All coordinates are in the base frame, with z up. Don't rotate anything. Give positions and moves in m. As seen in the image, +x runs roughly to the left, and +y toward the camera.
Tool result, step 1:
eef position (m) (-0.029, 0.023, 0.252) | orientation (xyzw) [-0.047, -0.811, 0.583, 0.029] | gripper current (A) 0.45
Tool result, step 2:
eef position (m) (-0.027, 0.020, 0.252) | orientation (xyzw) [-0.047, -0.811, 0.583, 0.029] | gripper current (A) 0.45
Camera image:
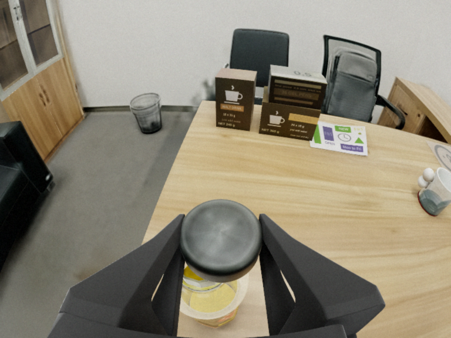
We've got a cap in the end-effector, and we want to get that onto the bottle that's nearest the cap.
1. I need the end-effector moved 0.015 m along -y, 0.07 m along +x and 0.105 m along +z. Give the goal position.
(0.043, 0.005, 0.357)
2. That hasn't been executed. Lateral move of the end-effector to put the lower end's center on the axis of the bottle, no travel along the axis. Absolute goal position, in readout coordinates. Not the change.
(-0.014, 0.017, 0.252)
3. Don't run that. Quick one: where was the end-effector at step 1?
(-0.029, 0.023, 0.252)
